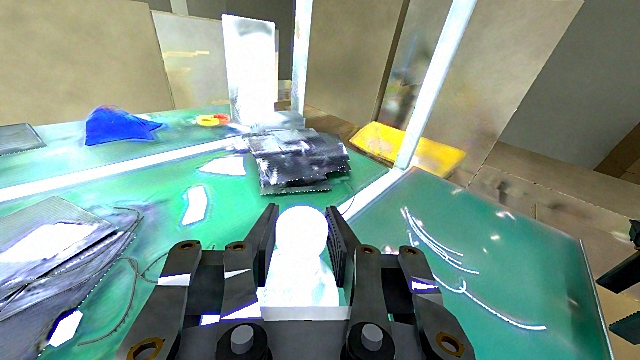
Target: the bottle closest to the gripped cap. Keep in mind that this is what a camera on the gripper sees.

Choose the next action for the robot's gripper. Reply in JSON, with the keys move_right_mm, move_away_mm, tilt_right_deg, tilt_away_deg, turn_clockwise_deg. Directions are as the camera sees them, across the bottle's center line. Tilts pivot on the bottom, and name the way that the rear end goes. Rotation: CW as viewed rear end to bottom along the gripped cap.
{"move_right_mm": 2.1, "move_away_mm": -0.1, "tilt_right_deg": 1, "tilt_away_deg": 11, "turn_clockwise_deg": 0}

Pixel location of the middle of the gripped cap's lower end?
(301, 238)

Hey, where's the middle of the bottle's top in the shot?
(301, 260)

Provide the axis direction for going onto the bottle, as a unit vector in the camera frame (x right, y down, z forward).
[-0.13, 0.82, 0.56]

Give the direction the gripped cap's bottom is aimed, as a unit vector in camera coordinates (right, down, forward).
[-0.11, 0.70, 0.70]

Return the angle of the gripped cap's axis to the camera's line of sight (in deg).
29.6°

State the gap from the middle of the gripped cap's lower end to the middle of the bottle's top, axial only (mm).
25.7 mm

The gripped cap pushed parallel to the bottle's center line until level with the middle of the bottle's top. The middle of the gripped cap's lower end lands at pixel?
(298, 260)

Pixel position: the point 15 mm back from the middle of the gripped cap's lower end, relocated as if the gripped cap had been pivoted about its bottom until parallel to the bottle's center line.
(303, 223)

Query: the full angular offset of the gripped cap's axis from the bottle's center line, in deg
10.6°

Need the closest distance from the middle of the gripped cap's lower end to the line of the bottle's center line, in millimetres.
2.1 mm
